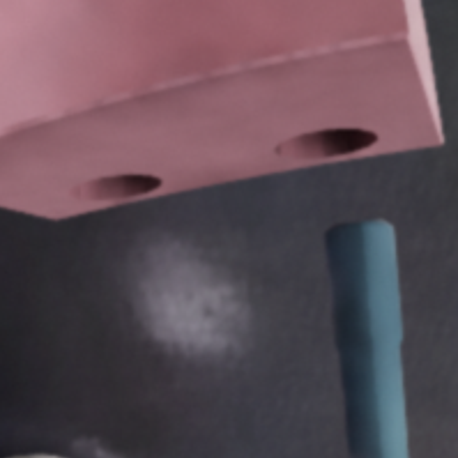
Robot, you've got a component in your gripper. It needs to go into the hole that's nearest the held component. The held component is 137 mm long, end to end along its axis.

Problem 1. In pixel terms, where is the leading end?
[357, 221]
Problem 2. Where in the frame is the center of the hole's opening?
[326, 144]
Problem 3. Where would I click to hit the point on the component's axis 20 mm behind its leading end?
[368, 345]
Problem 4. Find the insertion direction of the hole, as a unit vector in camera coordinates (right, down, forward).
[-0.13, -0.99, -0.06]
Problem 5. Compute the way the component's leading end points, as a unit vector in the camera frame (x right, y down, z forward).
[-0.09, -0.97, -0.21]
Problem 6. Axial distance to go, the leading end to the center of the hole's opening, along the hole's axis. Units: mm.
10.8 mm
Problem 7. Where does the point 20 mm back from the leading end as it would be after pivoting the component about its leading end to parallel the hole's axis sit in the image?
[374, 346]
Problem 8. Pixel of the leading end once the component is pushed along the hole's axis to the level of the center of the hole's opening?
[349, 156]
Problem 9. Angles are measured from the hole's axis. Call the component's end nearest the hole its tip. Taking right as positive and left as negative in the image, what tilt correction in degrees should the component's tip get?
-2°
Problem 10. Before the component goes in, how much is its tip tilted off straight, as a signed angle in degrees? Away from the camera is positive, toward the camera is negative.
-9°
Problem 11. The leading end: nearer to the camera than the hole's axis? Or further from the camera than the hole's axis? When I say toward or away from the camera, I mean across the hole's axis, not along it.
further
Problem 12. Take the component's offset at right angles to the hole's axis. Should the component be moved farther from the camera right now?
No
